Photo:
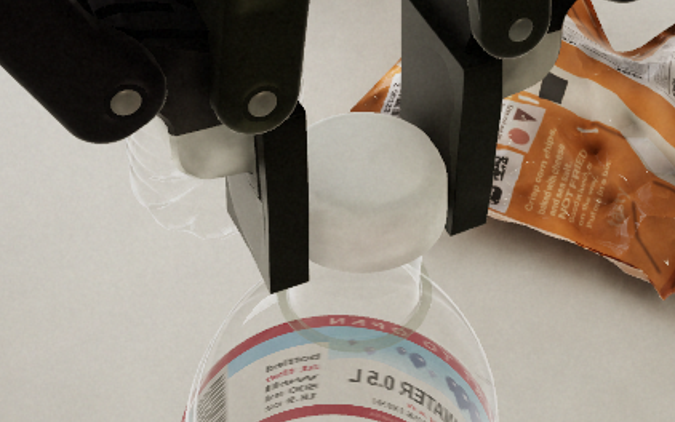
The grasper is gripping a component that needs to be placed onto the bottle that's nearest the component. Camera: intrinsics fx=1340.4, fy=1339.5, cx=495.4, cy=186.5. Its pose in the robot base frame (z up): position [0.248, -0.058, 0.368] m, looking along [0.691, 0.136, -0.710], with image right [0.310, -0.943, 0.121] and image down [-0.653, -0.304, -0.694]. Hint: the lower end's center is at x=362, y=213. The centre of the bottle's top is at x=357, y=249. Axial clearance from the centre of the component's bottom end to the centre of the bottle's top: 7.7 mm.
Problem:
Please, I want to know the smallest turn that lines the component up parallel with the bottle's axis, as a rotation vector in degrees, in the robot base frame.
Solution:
[4, 0, 0]
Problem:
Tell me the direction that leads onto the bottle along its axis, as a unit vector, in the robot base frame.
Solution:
[0.00, 0.00, -1.00]
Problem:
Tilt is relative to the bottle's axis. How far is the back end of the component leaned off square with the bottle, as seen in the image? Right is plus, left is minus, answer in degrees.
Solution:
-3°
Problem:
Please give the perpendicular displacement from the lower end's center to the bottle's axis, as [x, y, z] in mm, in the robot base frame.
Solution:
[-1.7, -0.1, 0.0]
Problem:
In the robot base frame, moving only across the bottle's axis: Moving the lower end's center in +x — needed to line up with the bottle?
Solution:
No
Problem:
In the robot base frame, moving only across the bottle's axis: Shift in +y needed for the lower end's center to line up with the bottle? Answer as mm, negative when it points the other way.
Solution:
0
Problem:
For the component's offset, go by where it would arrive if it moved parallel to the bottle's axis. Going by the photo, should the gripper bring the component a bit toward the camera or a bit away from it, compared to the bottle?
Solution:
A bit toward the camera, 2 mm.
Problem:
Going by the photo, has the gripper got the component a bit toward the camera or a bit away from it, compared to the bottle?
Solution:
A bit away from the camera, 2 mm.
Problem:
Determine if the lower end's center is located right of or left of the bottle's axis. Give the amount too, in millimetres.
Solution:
0 mm
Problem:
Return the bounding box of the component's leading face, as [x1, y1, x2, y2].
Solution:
[277, 155, 446, 275]
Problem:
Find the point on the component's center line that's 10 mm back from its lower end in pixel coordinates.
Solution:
x=362, y=170
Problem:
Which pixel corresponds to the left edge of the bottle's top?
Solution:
x=291, y=245
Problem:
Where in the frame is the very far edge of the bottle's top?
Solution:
x=360, y=202
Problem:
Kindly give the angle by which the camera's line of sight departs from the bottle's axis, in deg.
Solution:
41
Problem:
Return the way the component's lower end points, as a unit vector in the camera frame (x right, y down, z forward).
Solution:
[-0.06, 0.72, 0.70]
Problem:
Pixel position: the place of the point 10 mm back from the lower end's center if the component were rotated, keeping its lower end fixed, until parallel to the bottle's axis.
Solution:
x=365, y=171
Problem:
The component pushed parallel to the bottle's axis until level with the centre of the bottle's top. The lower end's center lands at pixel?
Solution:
x=360, y=243
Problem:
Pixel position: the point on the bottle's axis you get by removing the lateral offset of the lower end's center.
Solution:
x=359, y=219
